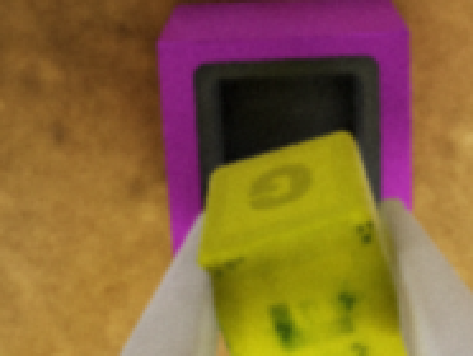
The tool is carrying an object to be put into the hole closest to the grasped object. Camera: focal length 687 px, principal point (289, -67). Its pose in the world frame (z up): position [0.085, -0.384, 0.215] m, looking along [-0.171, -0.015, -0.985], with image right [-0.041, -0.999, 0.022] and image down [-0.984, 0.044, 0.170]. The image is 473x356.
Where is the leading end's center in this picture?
(300, 208)
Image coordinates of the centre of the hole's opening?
(289, 146)
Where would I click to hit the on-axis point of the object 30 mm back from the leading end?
(306, 294)
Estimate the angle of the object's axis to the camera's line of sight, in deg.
33°
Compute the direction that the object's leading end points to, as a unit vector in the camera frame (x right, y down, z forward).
[-0.03, -0.20, 0.98]
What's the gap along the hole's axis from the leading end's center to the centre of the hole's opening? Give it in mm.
19.4 mm
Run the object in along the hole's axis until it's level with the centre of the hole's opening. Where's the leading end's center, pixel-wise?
(298, 169)
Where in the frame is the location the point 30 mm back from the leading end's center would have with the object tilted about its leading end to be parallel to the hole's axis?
(306, 290)
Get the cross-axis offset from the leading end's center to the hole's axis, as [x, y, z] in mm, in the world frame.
[7.1, 2.0, 0.0]
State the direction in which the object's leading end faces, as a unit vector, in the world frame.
[0.03, 0.00, -1.00]
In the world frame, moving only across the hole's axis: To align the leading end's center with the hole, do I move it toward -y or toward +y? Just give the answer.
+y
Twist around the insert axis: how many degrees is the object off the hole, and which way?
15°, counterclockwise
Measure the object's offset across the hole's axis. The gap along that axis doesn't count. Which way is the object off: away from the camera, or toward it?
away
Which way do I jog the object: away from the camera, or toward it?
toward
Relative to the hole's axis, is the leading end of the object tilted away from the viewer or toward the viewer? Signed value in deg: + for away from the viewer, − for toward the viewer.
-2
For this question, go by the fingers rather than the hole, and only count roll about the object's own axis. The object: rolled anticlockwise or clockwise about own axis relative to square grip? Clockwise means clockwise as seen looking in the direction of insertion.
anticlockwise
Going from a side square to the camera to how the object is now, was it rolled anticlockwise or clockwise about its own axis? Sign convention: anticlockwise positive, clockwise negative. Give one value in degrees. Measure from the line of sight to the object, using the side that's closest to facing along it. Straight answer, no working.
14
